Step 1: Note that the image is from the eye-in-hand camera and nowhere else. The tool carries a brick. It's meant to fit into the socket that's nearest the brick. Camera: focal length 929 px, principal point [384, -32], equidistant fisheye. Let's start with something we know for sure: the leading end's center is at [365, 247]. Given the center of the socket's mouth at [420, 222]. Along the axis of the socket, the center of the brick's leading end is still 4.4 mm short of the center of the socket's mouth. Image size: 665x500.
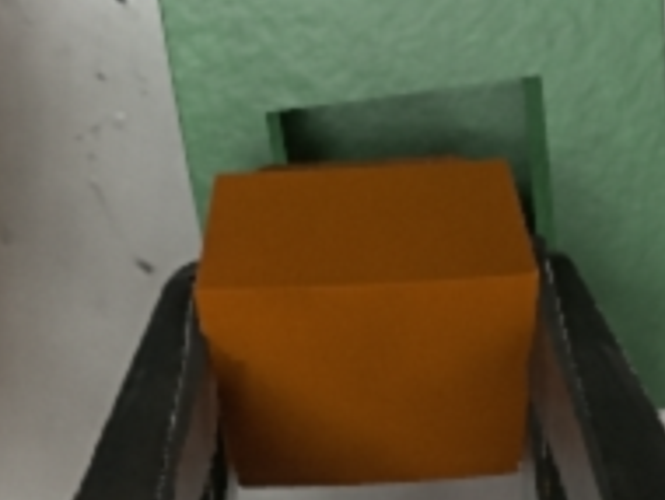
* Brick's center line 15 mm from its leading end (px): [370, 334]
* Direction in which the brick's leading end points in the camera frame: [-0.05, -0.39, 0.92]
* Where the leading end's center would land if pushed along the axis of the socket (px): [364, 233]

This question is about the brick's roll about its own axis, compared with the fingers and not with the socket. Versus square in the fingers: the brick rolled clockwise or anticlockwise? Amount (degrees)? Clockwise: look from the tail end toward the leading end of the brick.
0°

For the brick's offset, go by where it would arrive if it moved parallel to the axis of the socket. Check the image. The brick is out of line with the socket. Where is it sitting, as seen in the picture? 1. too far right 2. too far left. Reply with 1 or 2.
2

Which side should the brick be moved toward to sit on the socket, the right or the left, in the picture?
right

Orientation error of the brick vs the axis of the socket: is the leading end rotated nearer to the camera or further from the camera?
Nearer

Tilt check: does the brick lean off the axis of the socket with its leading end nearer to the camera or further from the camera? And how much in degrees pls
16° nearer

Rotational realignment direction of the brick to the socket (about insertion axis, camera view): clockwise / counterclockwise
counterclockwise

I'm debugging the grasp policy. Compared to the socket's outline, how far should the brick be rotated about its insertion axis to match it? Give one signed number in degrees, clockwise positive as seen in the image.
-5°
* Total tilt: 17°
